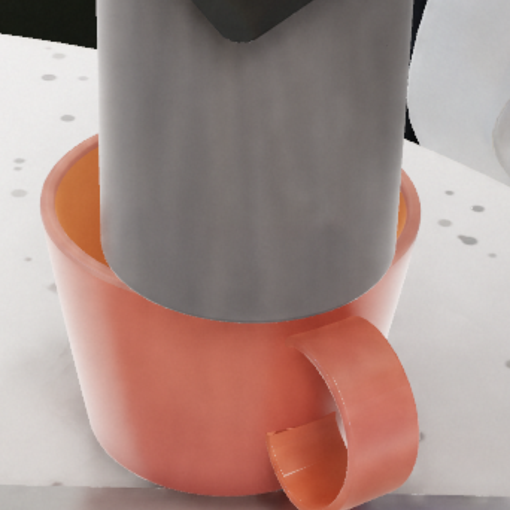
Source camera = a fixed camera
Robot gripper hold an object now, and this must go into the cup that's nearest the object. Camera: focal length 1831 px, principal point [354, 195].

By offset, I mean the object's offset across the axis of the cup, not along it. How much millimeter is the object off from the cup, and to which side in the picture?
2.7 mm to the right
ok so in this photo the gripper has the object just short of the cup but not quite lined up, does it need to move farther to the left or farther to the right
farther to the left
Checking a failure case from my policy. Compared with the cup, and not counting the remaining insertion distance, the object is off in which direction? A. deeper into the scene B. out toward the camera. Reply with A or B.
B
